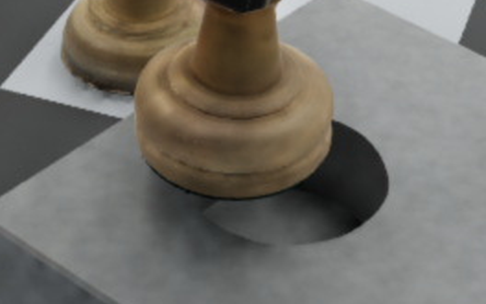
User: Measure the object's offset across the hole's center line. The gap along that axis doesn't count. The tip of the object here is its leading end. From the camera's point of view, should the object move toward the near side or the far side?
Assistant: Toward the far side.

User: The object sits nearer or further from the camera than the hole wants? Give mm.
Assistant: Nearer, 3 mm.

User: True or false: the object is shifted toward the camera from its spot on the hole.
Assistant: True

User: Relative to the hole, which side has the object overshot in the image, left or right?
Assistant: Left
